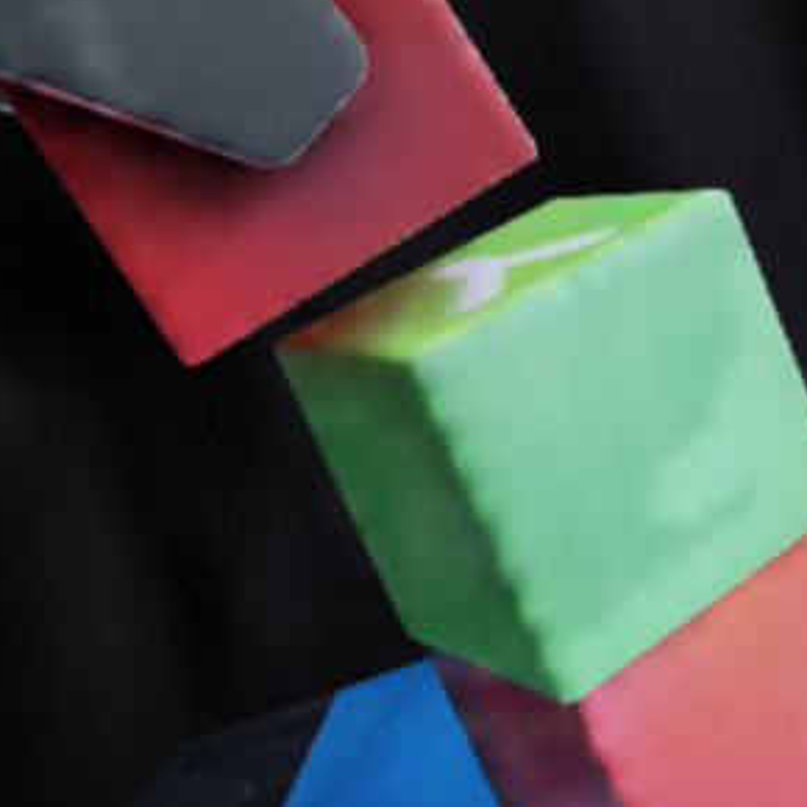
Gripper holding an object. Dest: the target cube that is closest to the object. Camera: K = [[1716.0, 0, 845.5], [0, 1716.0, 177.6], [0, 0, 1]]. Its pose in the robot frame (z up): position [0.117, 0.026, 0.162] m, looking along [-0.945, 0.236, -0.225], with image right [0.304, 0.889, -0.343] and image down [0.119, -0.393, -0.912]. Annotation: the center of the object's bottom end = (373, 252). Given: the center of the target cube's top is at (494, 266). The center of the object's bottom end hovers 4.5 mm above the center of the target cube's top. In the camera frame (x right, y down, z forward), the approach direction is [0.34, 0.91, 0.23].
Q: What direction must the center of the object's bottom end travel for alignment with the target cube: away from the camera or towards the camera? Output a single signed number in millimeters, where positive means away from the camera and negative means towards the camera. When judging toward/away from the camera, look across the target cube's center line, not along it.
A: -3.1

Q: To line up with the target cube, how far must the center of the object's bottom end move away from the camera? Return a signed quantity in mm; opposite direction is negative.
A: -3.1

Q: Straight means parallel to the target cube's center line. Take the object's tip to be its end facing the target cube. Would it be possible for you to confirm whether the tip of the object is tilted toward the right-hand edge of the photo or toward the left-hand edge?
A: It is tilted toward the right-hand edge.

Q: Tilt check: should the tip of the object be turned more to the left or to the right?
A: left

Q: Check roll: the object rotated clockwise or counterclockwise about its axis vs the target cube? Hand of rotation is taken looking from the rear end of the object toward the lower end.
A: clockwise

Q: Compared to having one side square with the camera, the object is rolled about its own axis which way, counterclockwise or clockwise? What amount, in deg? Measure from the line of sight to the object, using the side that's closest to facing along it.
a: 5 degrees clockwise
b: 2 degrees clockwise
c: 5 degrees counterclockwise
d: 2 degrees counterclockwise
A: b

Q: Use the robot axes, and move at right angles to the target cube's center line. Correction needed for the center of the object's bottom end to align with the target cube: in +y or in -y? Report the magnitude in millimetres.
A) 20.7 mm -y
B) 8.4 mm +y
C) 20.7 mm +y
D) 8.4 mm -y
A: B
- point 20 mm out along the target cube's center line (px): (396, 39)
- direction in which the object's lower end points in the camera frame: [0.51, 0.85, 0.13]
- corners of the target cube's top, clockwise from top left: (267, 344), (554, 196), (731, 185), (414, 359)
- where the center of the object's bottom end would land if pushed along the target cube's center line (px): (395, 301)

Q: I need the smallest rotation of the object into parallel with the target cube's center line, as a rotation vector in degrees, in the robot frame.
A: [-9, 8, 0]

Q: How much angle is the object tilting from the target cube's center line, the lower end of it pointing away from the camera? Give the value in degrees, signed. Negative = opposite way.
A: -8

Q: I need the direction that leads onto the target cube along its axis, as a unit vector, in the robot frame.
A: [0.00, 0.00, -1.00]
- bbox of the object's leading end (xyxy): [186, 154, 542, 372]

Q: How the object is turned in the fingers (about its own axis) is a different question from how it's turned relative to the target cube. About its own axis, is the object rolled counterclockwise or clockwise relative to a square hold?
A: clockwise
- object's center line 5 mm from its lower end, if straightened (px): (348, 196)
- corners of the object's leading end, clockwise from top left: (186, 372), (228, 335), (518, 158), (542, 154)
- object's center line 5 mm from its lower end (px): (339, 200)
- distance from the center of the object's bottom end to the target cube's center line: 9.0 mm
